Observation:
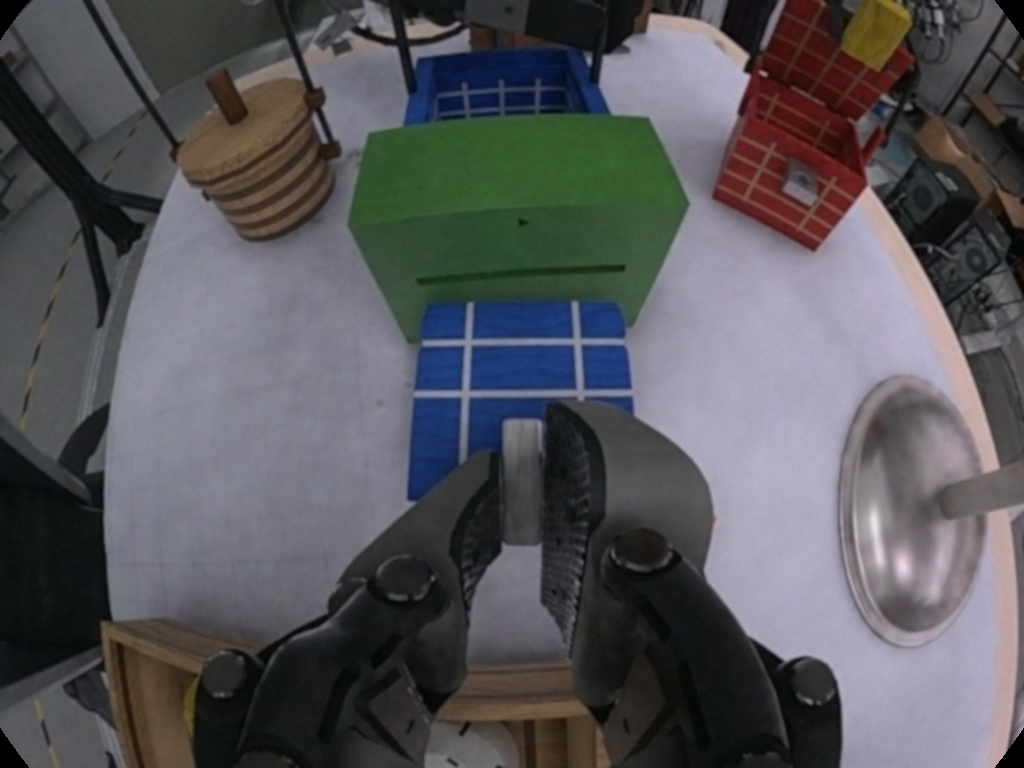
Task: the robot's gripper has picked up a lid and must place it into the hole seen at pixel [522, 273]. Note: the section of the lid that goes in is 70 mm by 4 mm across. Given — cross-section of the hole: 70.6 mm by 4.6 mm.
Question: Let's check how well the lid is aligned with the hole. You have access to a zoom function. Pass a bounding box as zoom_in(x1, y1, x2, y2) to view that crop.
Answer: zoom_in(270, 60, 740, 530)
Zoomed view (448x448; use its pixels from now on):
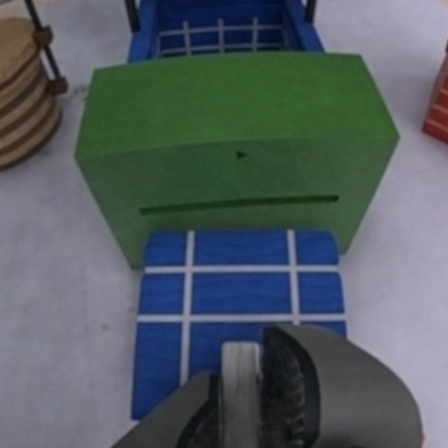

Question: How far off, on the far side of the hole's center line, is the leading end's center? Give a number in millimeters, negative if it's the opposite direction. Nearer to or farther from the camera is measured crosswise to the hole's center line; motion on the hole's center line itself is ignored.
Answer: +11.4

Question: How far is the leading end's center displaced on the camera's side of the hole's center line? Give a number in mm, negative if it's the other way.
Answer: -11.4

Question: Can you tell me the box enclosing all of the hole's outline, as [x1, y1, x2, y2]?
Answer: [138, 194, 340, 215]

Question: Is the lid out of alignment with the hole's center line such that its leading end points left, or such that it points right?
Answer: Right

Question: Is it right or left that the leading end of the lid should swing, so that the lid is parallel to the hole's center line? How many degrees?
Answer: Left, 5°

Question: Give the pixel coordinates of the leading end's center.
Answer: (240, 232)

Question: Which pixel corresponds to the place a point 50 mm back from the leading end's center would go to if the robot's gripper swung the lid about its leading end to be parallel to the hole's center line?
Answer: (254, 367)

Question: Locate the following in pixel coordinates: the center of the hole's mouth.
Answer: (240, 203)

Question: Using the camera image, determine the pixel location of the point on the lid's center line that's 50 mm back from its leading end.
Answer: (241, 367)

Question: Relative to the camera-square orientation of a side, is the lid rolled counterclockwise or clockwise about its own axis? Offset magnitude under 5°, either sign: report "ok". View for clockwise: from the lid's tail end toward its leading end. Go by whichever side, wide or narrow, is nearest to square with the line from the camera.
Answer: ok

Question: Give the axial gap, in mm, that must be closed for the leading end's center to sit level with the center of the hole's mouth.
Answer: 5.0 mm

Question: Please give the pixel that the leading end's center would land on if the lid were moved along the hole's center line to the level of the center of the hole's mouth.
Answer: (239, 221)
